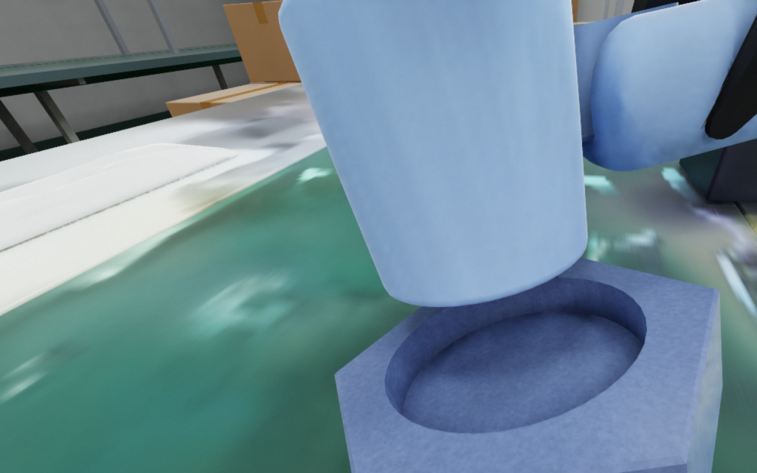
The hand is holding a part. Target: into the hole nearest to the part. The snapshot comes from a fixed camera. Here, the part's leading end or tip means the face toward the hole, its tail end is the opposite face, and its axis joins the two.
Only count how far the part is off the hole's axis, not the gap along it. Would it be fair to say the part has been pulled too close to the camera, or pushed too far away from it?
pushed

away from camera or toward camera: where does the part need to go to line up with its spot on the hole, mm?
toward camera, 19.5 mm

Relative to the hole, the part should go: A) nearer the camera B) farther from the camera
A

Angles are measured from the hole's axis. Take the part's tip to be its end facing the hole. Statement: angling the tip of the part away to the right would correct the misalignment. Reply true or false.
true

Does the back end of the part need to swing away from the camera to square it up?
Yes

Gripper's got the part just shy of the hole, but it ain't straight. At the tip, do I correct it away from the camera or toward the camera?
Toward
